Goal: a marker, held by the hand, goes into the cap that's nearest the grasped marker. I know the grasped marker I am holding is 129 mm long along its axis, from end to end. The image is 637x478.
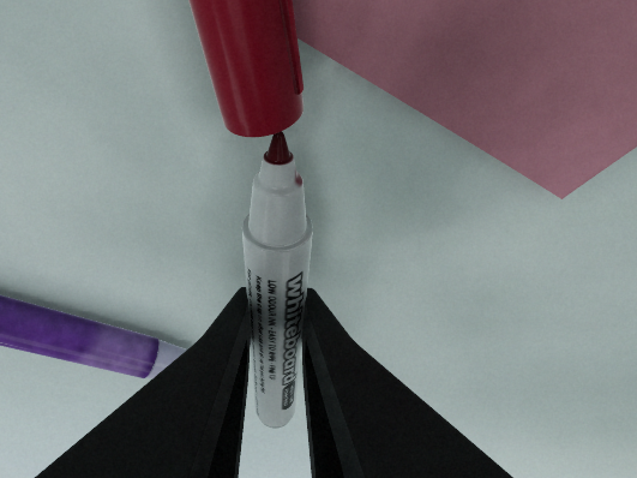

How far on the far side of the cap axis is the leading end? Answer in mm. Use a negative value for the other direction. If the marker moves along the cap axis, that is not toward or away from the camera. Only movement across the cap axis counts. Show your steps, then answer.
Leading end at (278, 128), cap at (263, 113)
Gap along the axis ≈ 1.9 mm
Pushed straight in, it lands at (277, 120)
Its miss has a component of 9.3 px closer to the camera
Scale that way ≈ 2.83 px/mm
Offset = 9.3 / 2.83 = 3.3 mm
Answer: -3.3
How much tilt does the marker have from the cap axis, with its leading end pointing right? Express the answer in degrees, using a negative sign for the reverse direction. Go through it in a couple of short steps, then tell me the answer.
Leading end at (278, 128)
50 mm back along its center line: (276, 291)
If it were straight, that would be at (308, 280)
The difference has a component of 33.6 px left
At about 3.63 px/mm, that's 33.6 / 3.63 = 9.3 mm
Its tail end leans asin(9.3 / 50) = 11° that way, so its leading end points right
Answer: +11
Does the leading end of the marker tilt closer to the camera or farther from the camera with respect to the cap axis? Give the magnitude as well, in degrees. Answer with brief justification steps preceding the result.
Leading end at (278, 128)
50 mm back along its center line: (276, 291)
If it were straight, that would be at (308, 280)
The difference has a component of 7.1 px closer to the camera
At about 3.06 px/mm, that's 7.1 / 3.06 = 2.3 mm
Its tail end leans asin(2.3 / 50) = 3° that way, so its leading end points farther from the camera
Answer: farther, 3°
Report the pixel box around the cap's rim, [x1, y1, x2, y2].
[228, 94, 298, 135]
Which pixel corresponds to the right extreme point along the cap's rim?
(299, 106)
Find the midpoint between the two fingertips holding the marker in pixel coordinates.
(276, 303)
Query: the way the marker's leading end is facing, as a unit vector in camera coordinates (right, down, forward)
[0.01, -0.75, -0.66]
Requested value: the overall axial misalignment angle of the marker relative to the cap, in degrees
11°
